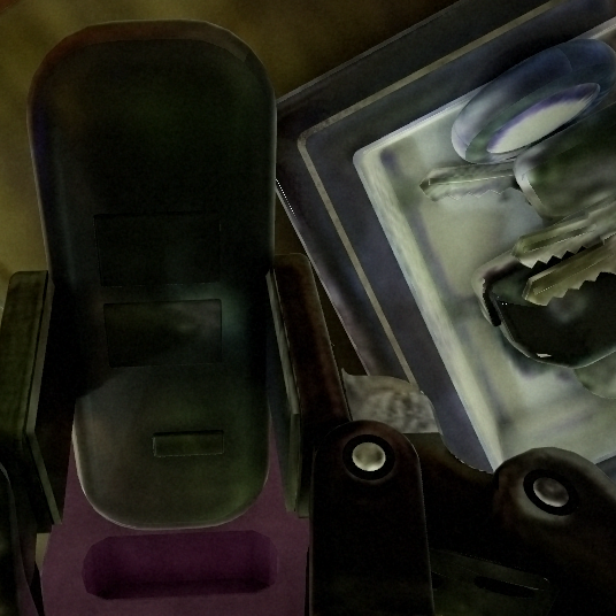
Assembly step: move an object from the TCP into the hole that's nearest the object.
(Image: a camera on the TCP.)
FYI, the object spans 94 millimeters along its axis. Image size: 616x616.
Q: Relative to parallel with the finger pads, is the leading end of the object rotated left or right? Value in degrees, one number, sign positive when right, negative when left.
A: -1

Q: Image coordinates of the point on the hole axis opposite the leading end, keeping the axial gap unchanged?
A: (178, 500)

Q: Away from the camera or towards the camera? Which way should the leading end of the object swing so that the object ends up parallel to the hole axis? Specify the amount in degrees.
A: 7 deg towards

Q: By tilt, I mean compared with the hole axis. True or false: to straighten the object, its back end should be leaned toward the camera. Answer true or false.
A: false

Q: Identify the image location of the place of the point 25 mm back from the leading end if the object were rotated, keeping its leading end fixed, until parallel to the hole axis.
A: (172, 406)

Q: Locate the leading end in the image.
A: (177, 515)

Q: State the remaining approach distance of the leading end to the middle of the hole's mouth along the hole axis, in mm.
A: 16 mm

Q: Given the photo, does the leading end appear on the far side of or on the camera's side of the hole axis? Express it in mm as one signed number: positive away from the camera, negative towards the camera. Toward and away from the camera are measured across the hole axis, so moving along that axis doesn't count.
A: -4

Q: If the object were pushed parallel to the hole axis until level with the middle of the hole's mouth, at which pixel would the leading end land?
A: (180, 578)

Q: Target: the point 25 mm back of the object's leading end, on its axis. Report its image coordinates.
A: (171, 416)

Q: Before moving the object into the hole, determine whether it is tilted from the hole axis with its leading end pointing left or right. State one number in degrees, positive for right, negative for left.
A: 1

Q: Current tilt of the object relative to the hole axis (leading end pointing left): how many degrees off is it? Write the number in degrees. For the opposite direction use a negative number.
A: -1

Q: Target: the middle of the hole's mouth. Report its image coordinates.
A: (180, 562)
